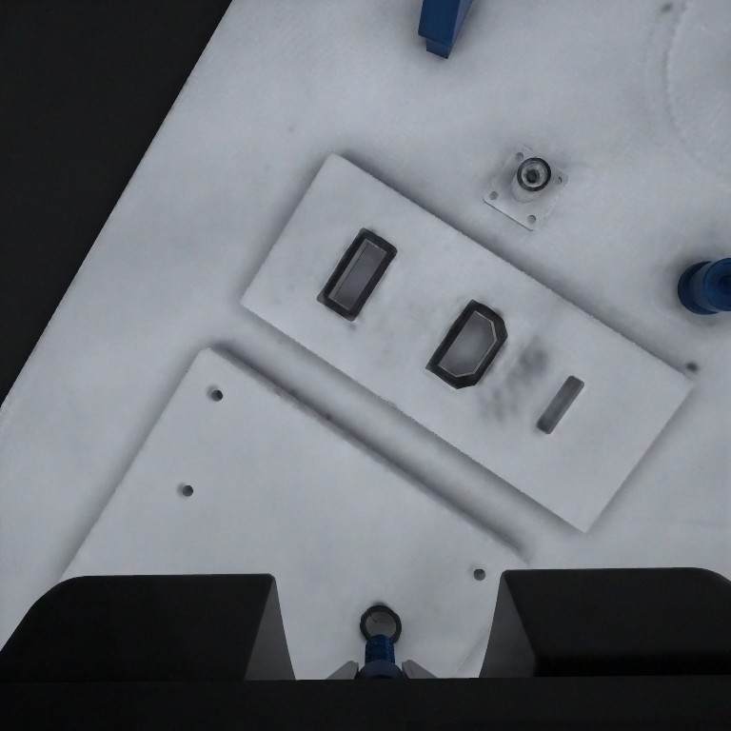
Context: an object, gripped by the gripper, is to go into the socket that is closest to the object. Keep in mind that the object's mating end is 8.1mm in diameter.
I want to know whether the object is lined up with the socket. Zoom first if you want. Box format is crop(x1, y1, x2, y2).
crop(350, 590, 480, 720)
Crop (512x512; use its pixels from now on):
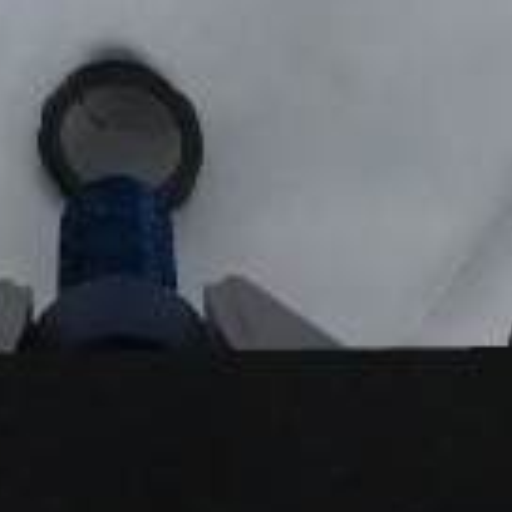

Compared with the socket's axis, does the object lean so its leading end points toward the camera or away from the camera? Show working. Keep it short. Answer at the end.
Leading end at (115, 228)
10 mm back along its center line: (117, 295)
If it were straight, that would be at (101, 307)
The difference has a component of 15.2 px toward the camera
At about 14.2 px/mm, that's 15.2 / 14.2 = 1.1 mm
Its tail end leans asin(1.1 / 10) = 6° that way, so its leading end points away from the camera
So: Away

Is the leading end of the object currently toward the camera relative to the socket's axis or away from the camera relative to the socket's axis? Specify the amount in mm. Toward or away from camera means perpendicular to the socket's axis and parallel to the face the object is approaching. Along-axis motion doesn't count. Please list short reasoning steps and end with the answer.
Leading end at (115, 228), socket at (120, 143)
Gap along the axis ≈ 2.3 mm
Pushed straight in, it lands at (119, 211)
Its miss has a component of 66.0 px away from the camera
Scale that way ≈ 13.25 px/mm
Offset = 66.0 / 13.25 = 5.0 mm
So: Away, 5.0 mm

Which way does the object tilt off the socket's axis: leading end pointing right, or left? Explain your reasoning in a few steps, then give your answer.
Leading end at (115, 228)
10 mm back along its center line: (117, 295)
If it were straight, that would be at (101, 307)
The difference has a component of 14.0 px right
At about 14.99 px/mm, that's 14.0 / 14.99 = 0.9 mm
Its tail end leans asin(0.9 / 10) = 5° that way, so its leading end points left
So: Left
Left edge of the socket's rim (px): (61, 129)
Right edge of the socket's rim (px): (180, 157)
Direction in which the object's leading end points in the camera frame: [0.01, 0.03, 1.00]
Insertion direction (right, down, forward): [0.12, -0.06, 0.99]
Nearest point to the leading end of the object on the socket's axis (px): (117, 160)
